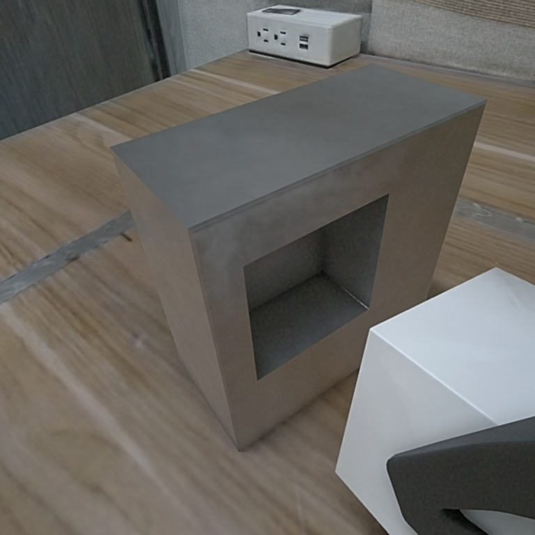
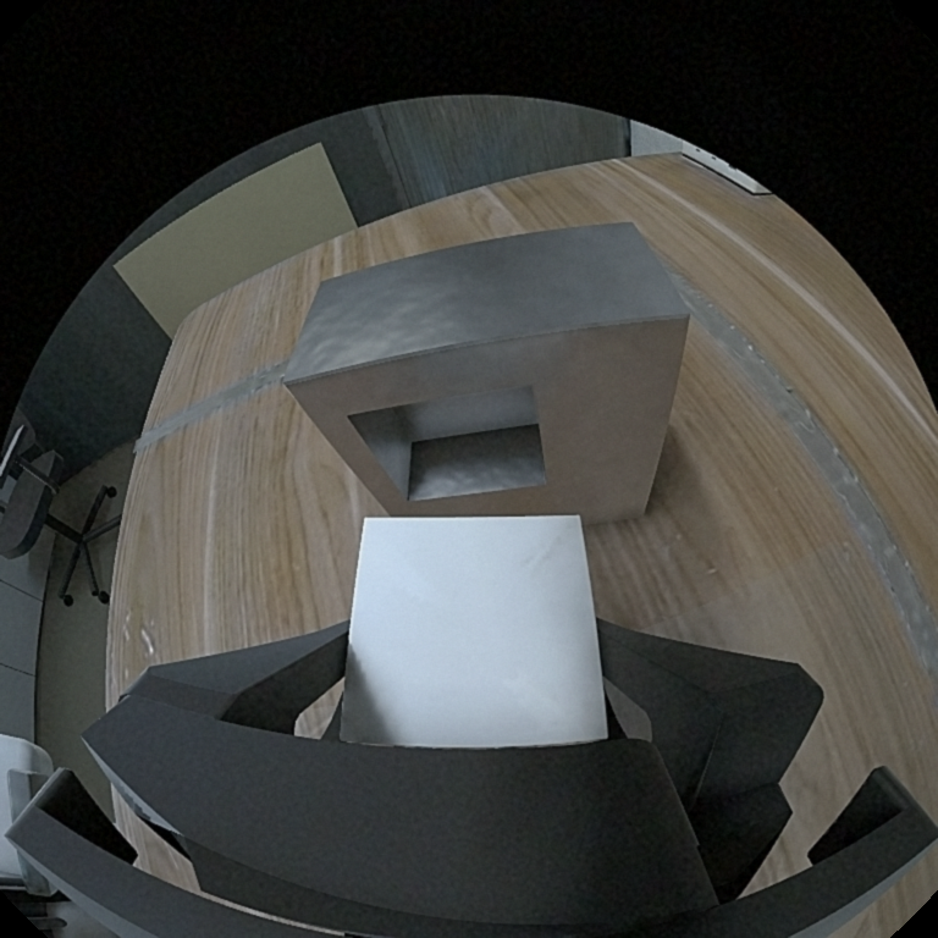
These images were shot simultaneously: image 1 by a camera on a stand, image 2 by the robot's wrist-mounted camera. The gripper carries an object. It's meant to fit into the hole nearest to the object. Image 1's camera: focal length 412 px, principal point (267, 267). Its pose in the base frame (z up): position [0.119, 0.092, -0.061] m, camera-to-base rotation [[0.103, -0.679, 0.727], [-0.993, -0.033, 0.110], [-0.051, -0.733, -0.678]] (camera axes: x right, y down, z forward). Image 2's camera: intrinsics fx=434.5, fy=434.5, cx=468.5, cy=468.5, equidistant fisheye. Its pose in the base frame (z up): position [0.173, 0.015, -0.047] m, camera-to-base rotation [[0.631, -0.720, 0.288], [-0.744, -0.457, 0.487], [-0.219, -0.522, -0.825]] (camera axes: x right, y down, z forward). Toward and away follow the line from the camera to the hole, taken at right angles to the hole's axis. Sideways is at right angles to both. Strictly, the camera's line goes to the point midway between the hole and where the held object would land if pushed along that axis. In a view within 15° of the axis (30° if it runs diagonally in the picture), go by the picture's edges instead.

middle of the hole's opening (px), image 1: (319, 292)
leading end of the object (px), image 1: (414, 368)
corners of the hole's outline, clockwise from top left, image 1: (242, 266), (389, 192), (369, 308), (257, 380)
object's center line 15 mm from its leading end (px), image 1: (461, 404)
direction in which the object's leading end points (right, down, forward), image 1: [-0.58, -0.45, 0.68]
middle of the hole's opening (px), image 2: (458, 453)
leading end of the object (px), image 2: (472, 564)
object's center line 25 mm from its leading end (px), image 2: (473, 646)
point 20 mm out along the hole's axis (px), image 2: (458, 507)
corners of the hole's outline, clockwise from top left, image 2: (346, 415), (532, 384), (547, 484), (407, 501)
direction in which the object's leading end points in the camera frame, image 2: [0.00, -0.79, 0.62]
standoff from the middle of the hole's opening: 38 mm
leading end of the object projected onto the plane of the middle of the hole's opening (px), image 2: (470, 457)
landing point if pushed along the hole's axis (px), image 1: (327, 293)
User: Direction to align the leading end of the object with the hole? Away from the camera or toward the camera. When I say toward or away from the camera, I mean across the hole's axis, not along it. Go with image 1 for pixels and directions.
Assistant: toward
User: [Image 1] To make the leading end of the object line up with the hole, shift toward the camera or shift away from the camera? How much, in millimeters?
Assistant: 5 mm toward
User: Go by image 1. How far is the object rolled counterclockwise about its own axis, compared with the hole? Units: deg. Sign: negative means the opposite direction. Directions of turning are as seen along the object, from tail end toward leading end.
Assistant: -12
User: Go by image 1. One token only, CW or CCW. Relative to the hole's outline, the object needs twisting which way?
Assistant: CCW
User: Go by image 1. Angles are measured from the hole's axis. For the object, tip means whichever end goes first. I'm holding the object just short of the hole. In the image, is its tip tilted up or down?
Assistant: Down
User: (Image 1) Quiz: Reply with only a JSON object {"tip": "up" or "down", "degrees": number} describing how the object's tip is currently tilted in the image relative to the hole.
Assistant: {"tip": "down", "degrees": 4}
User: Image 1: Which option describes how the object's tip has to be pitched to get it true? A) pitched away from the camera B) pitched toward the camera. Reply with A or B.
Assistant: B
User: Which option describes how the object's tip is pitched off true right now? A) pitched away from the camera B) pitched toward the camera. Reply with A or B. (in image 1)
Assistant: A
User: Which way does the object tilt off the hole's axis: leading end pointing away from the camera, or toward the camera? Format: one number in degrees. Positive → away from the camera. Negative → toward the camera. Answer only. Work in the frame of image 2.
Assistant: 6
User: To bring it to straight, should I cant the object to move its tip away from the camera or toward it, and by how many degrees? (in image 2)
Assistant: Tip toward the camera, 6°
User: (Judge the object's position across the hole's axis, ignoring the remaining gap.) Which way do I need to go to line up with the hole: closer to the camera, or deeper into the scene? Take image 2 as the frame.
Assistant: Closer to the camera.
